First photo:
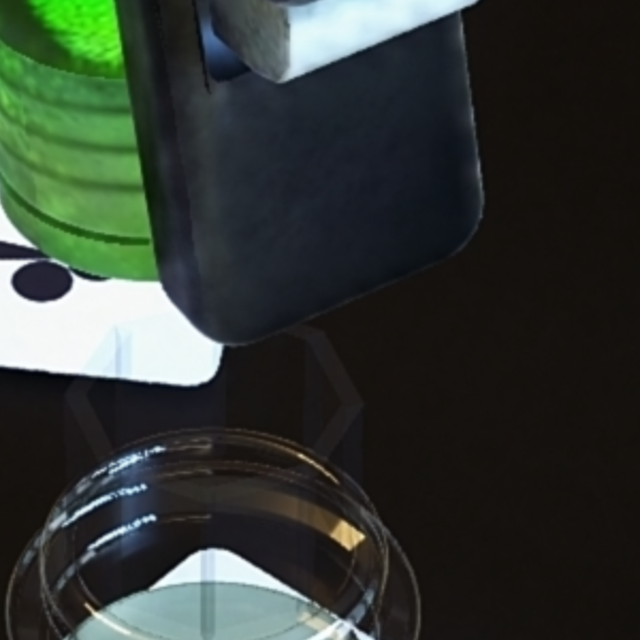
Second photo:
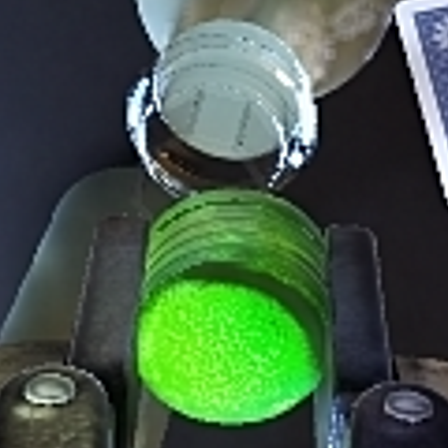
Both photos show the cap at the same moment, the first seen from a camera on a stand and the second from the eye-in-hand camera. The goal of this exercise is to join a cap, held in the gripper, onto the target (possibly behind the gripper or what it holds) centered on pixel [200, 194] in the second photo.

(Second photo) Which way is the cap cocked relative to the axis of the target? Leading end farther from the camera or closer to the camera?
farther
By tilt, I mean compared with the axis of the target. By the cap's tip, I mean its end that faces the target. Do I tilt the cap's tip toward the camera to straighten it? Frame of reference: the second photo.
Yes.
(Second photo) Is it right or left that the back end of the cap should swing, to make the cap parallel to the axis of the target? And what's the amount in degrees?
6.3° left
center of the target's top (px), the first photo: [214, 399]
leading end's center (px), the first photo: [184, 169]
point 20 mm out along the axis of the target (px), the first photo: [214, 182]
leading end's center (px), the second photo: [234, 269]
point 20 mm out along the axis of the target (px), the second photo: [174, 276]
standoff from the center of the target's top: 14.9 mm
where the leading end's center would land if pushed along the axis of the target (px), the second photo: [249, 209]
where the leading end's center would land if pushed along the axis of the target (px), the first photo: [184, 329]
